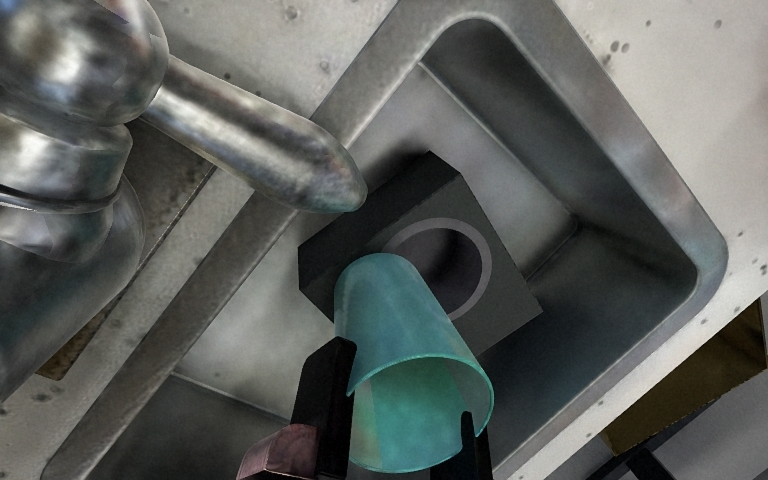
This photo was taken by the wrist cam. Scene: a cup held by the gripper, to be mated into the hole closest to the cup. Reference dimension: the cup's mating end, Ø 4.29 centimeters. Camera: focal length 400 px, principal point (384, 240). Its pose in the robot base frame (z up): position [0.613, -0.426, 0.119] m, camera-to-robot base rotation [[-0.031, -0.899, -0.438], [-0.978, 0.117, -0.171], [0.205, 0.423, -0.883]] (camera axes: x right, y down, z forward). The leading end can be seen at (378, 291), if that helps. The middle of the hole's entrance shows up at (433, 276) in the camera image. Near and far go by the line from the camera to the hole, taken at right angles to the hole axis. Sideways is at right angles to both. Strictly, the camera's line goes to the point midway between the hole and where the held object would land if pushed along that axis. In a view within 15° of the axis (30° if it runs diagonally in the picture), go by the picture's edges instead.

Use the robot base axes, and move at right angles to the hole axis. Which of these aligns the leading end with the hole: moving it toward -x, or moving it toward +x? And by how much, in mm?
3.3 mm +x
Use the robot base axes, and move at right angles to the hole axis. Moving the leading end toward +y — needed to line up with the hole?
No
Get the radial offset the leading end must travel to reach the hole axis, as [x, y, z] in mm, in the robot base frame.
[3.3, -25.0, 0.0]
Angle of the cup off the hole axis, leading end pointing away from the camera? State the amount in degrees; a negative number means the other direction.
-1
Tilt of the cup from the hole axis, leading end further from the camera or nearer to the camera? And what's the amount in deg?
1 degree nearer
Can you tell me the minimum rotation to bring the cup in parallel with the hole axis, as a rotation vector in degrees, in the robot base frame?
[1, 1, 0]
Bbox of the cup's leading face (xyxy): [333, 251, 420, 326]
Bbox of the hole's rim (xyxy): [382, 228, 482, 319]
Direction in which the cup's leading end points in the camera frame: [-0.19, -0.44, 0.88]
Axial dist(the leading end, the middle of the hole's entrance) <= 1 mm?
Yes
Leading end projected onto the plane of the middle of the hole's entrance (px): (378, 290)
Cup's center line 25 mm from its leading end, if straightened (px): (391, 326)
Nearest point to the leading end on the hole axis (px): (433, 276)
